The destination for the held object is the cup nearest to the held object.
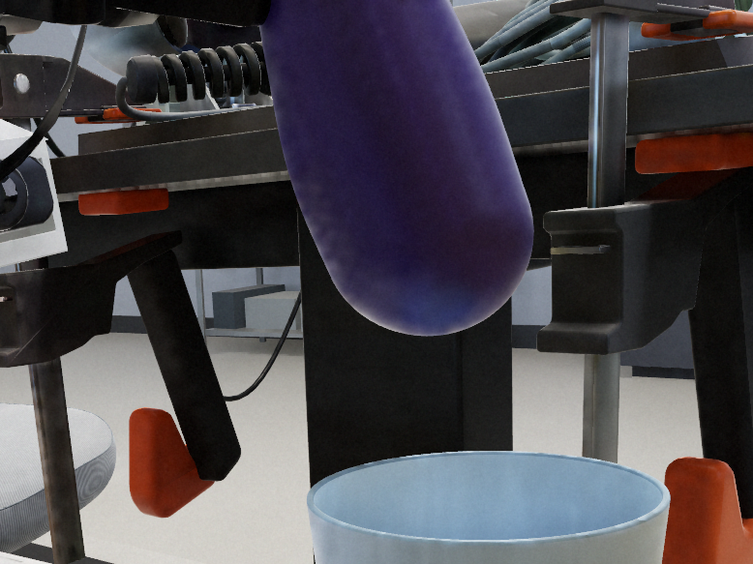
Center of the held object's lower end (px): (461, 330)
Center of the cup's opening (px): (480, 490)
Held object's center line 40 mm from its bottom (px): (376, 74)
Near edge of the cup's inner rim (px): (482, 540)
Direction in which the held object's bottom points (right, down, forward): [0.30, 0.95, -0.05]
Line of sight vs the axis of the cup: 75 degrees
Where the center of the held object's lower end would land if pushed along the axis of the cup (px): (463, 469)
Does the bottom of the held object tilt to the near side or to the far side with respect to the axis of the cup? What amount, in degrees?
Near side, 12 degrees
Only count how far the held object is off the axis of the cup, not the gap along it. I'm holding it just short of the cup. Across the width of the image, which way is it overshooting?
To the left.
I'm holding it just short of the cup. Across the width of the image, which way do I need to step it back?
To the right.
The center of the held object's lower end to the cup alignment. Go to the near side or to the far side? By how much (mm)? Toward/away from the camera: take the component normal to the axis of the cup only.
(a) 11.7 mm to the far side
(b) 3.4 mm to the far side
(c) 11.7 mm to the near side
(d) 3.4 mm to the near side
c
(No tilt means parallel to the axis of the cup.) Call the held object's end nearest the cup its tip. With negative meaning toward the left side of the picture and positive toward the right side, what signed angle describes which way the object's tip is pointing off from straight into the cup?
+17°
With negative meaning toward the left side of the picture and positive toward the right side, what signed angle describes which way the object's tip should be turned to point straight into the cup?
-17°
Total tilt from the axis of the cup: 21 degrees
